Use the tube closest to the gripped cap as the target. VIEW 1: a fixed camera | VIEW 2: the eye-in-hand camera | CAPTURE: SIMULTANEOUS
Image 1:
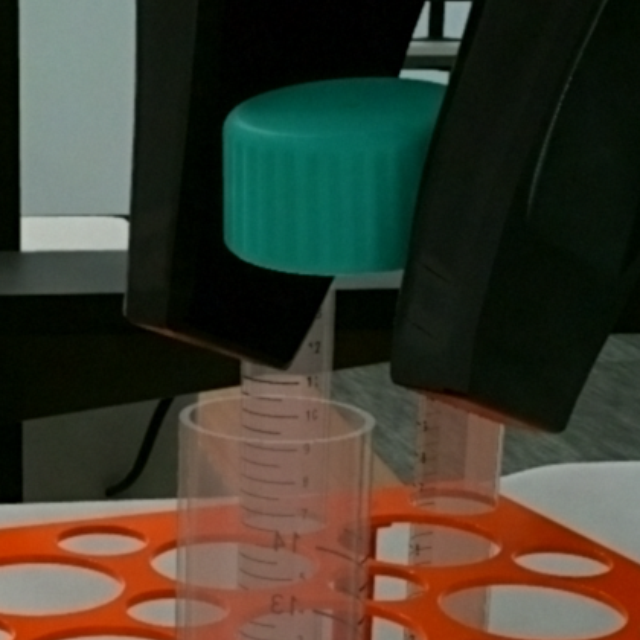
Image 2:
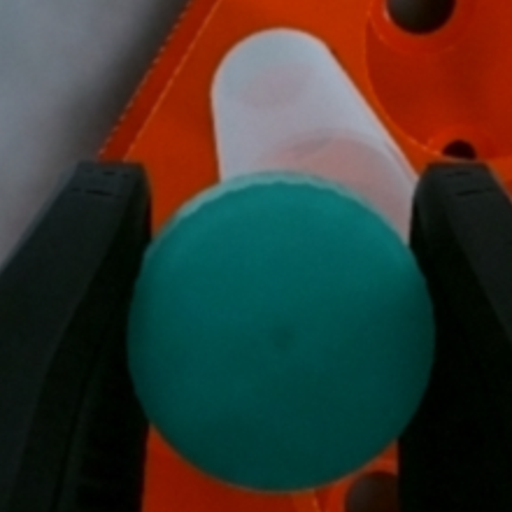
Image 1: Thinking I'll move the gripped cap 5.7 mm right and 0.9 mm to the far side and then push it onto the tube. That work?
Not yet. That move goes the wrong way. Tilt the gripped cap's back end 4 degrees right and 11 degrees to the far side, pivoting on its leading end. Shift the gripped cap 5.7 mm left and 0.9 mm to the far side. Then push it straight on.
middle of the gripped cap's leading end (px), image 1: (352, 232)
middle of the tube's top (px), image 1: (276, 417)
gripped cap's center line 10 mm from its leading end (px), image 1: (349, 113)
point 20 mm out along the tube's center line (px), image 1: (284, 185)
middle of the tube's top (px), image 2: (329, 228)
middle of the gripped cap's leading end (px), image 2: (277, 319)
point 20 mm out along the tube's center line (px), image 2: (358, 301)
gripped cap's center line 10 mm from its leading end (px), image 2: (282, 337)
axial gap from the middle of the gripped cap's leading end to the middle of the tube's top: 16.3 mm
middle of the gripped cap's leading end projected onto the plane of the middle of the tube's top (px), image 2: (264, 256)
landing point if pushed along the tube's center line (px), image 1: (344, 422)

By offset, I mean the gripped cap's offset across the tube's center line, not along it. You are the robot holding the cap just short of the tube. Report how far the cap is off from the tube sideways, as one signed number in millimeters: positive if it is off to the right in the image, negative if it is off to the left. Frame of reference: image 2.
-5.8 mm

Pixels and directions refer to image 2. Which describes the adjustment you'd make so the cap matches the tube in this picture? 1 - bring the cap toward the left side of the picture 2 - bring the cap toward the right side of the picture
2
